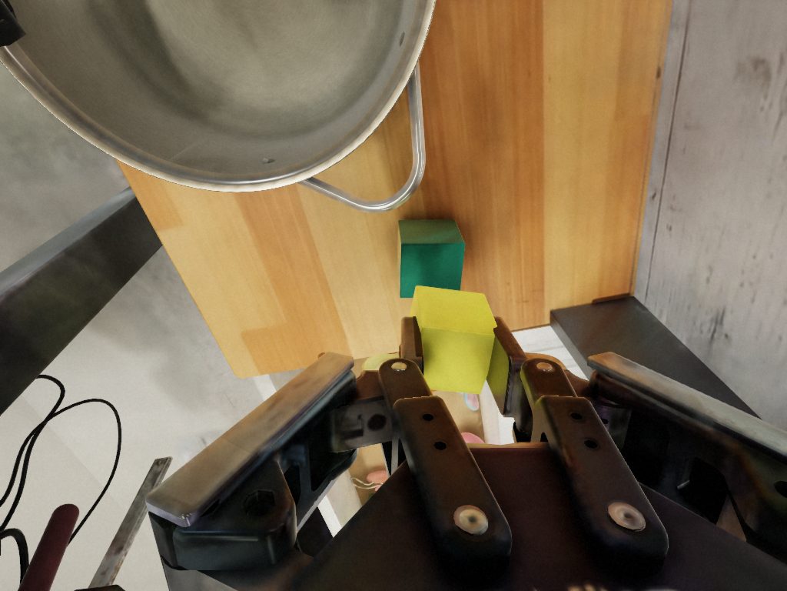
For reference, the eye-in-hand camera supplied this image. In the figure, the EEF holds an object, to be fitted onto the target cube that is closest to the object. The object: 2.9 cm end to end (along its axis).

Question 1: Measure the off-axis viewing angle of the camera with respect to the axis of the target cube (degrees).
30°
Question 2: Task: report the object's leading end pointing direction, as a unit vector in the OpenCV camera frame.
[-0.03, -0.53, 0.85]
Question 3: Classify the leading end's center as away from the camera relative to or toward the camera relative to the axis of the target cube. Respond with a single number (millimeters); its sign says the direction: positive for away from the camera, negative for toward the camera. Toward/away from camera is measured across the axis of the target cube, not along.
7.6
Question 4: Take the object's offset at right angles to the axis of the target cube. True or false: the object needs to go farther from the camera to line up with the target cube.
False
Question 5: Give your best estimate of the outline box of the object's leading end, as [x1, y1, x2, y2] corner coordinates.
[403, 284, 484, 347]
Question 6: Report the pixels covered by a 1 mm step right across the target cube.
2.1
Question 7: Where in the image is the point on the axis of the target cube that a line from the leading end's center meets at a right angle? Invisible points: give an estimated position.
(439, 303)
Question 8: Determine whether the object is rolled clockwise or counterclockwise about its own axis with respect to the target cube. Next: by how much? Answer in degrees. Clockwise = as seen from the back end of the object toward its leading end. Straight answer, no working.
Clockwise, 9°
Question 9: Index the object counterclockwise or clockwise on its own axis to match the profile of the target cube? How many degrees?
Counterclockwise, 9°
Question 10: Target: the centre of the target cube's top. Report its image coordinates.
(431, 272)
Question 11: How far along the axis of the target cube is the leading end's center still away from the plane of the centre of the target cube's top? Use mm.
26.7 mm
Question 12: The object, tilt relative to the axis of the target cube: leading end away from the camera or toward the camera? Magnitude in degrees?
Away, 1°
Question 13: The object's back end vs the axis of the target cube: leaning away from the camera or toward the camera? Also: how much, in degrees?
Toward, 1°
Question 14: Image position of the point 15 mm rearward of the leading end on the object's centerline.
(447, 339)
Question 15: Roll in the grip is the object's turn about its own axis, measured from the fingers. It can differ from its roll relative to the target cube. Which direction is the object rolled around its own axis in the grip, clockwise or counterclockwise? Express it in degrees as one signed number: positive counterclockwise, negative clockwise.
-8
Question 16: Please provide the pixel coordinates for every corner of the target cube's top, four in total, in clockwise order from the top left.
(400, 243), (466, 243), (459, 298), (399, 299)
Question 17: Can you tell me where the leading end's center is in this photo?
(442, 317)
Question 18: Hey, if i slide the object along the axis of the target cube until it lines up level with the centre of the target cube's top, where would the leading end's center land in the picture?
(434, 285)
